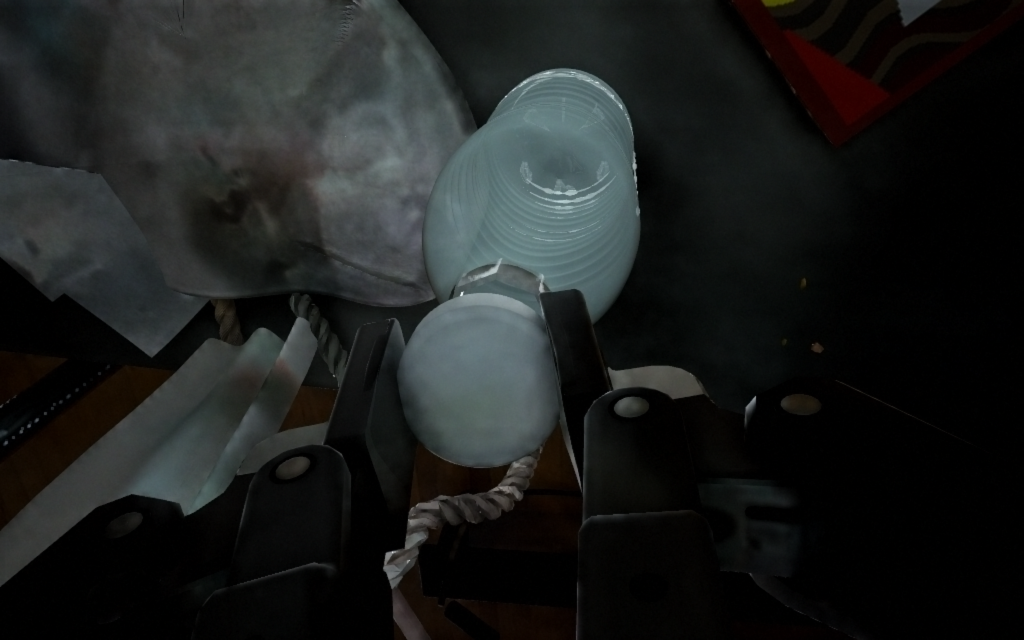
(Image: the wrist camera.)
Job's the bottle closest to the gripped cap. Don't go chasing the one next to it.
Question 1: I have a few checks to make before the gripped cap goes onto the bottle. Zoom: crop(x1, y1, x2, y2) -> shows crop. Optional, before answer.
crop(300, 140, 600, 440)
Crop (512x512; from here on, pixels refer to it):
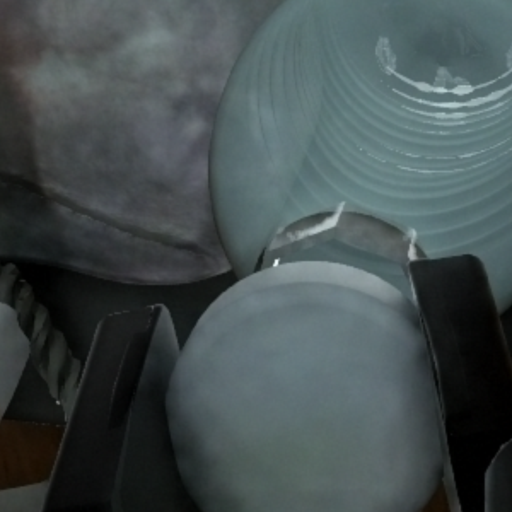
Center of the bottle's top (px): [340, 317]
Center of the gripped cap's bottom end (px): [313, 392]
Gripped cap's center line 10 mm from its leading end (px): [309, 423]
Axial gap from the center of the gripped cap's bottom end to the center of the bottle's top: 21.2 mm
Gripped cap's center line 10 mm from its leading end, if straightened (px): [297, 442]
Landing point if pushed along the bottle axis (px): [341, 306]
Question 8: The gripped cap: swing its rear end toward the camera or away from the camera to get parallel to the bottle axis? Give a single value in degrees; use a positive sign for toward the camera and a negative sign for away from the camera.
-14
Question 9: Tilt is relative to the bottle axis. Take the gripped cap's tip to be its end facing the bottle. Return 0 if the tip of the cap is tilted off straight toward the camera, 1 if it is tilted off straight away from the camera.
1
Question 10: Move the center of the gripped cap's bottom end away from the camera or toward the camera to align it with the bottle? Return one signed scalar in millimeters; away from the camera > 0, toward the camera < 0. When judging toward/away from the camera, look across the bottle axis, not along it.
1.6
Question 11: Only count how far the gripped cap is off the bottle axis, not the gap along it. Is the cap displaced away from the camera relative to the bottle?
No
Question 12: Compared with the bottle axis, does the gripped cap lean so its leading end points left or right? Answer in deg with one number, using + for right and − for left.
-3
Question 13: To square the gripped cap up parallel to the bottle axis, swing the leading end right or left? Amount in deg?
Right, 3°
